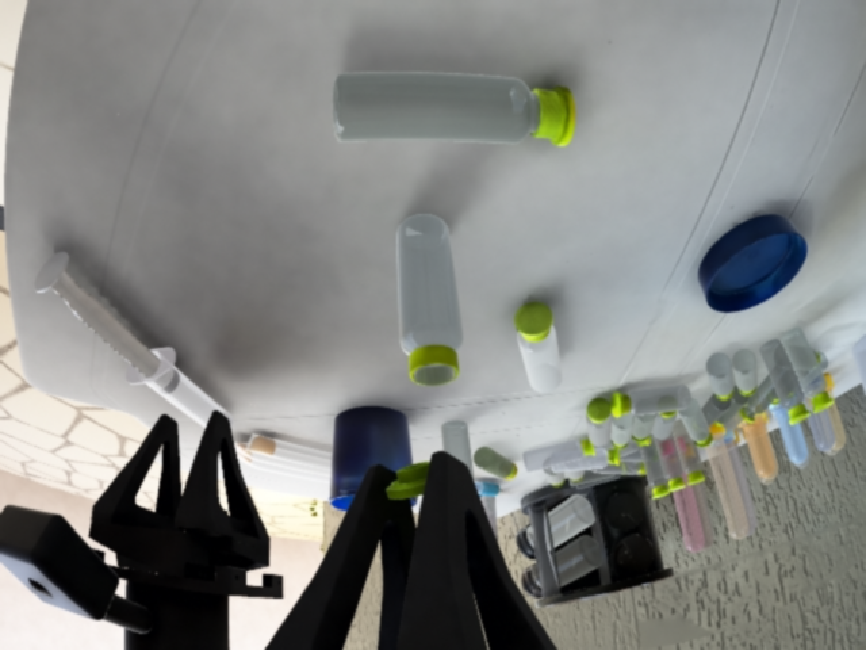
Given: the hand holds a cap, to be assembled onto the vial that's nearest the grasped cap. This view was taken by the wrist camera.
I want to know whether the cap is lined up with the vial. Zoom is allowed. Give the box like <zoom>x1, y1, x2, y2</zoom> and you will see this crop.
<zoom>310, 310, 490, 490</zoom>
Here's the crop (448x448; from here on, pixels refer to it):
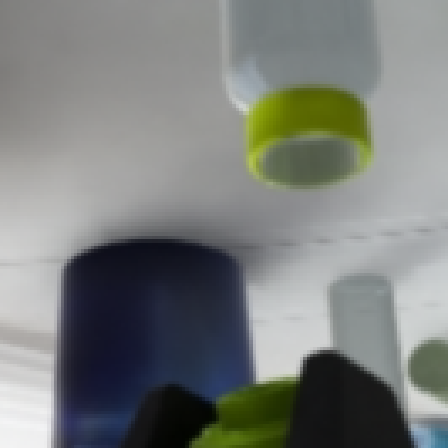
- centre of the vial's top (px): (310, 161)
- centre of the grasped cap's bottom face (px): (258, 388)
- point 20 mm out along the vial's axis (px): (325, 327)
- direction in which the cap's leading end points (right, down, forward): [-0.27, -0.95, 0.17]
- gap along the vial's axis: 25.1 mm
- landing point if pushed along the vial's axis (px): (245, 181)
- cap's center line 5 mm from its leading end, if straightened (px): (261, 433)
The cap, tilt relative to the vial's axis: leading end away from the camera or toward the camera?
toward
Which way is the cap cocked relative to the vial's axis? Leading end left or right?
left
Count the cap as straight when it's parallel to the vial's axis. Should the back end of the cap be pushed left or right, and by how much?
Left, 11°
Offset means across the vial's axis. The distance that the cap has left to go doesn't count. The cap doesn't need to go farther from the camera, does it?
No, it doesn't.
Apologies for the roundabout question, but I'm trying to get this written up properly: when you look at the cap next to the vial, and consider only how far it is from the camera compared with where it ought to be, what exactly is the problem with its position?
It's too far from the camera
